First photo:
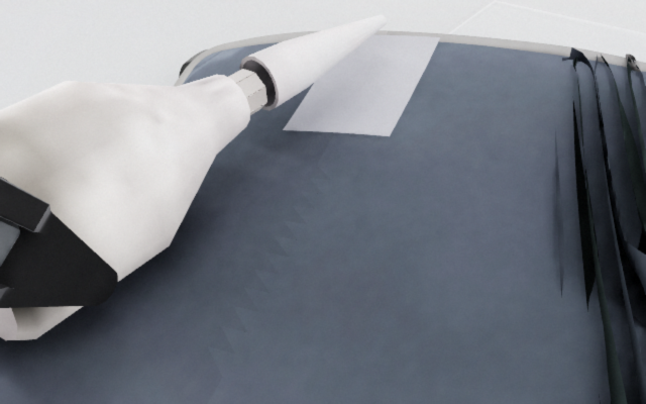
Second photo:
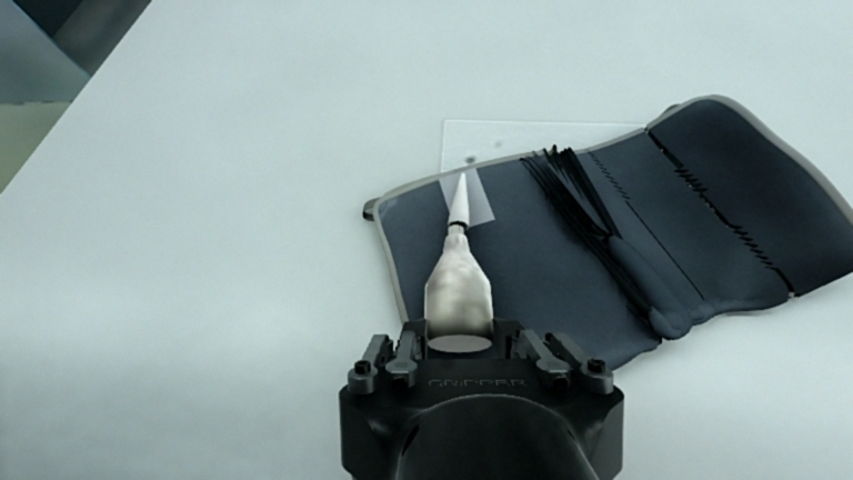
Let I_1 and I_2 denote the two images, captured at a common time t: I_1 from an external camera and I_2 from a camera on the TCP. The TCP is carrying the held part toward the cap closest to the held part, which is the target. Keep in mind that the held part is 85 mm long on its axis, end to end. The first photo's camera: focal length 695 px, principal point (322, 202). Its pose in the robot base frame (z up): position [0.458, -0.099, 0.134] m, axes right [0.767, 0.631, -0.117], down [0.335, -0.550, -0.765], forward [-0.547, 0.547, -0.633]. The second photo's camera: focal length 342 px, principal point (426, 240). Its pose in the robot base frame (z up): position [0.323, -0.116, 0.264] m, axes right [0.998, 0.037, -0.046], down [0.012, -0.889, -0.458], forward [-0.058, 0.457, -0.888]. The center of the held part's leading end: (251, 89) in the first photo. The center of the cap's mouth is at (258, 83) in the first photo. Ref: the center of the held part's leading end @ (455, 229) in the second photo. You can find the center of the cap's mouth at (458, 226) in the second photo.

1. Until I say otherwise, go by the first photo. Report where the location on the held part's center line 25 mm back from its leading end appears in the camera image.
(182, 128)
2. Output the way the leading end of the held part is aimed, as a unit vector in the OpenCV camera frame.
[0.62, -0.49, 0.61]
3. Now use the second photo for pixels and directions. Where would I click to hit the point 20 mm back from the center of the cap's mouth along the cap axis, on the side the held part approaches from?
(456, 250)
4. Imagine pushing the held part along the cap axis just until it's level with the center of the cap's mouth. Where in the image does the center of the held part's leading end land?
(456, 227)
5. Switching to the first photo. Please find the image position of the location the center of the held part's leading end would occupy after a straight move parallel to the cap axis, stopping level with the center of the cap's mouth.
(255, 87)
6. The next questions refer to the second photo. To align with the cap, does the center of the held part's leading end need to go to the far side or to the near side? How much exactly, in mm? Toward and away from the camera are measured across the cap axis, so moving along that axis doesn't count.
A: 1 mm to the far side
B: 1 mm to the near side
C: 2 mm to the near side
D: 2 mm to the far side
C
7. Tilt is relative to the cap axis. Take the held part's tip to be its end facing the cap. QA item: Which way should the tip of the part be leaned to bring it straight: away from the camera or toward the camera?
The tip should be leaned 2° toward the camera.
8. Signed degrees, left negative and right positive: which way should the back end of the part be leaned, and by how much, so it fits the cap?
-6°
